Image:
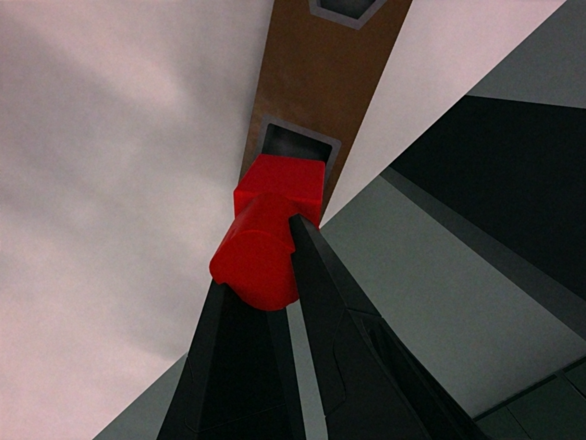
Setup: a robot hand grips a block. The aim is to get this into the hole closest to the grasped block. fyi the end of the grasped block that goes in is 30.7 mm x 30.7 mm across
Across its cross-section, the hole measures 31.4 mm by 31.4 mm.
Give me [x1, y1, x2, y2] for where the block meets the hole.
[150, 90, 390, 330]
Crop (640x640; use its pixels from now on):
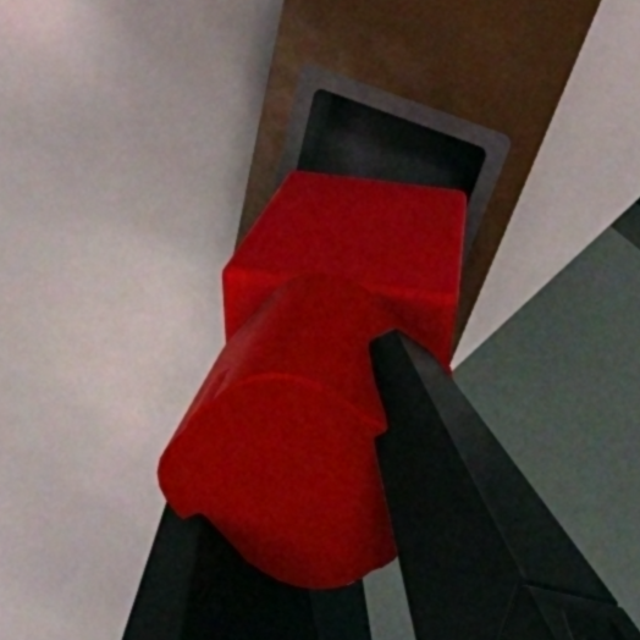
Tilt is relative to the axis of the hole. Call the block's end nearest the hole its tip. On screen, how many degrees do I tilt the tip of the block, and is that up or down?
5°, down
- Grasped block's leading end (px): (371, 261)
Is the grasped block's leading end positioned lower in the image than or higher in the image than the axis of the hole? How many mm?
Lower, 9.2 mm
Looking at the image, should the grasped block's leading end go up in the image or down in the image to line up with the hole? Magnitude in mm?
Up, 9.2 mm
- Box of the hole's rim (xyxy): [278, 86, 488, 305]
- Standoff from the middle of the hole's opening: 5.5 mm
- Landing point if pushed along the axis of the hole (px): (378, 250)
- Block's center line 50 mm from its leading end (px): (313, 443)
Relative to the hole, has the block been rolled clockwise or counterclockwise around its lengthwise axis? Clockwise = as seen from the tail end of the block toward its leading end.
Counterclockwise
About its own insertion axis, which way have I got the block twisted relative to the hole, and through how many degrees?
Counterclockwise, through 12 degrees.
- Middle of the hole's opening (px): (375, 202)
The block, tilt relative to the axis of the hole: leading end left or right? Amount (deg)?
Left, 6°
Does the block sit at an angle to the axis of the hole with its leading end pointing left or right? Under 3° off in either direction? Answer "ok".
Left
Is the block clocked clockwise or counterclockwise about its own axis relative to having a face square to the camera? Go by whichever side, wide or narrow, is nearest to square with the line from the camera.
Counterclockwise
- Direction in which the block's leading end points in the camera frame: [0.13, -0.55, 0.83]
